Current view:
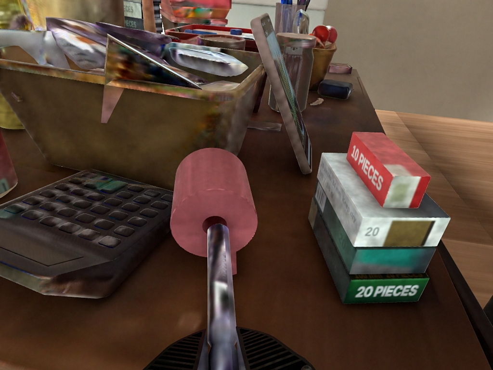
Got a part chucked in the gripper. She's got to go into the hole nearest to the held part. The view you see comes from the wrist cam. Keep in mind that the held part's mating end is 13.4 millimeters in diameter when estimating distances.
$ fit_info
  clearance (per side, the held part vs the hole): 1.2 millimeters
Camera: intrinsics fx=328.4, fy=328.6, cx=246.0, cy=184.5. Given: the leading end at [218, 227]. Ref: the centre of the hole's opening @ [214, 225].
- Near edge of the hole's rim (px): [213, 215]
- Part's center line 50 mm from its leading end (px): [221, 304]
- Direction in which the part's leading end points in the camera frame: [-0.09, -0.69, 0.71]
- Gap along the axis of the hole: 4 mm
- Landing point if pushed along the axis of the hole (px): [217, 223]
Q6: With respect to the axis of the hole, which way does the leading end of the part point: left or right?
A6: Right
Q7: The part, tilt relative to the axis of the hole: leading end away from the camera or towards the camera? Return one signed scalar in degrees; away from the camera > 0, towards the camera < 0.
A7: -12
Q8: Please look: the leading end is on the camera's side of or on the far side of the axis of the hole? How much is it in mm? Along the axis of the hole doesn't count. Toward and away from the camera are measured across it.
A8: Camera's side, 2 mm
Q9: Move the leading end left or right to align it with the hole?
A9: Left
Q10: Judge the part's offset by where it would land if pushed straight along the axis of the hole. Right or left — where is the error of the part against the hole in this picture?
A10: Right
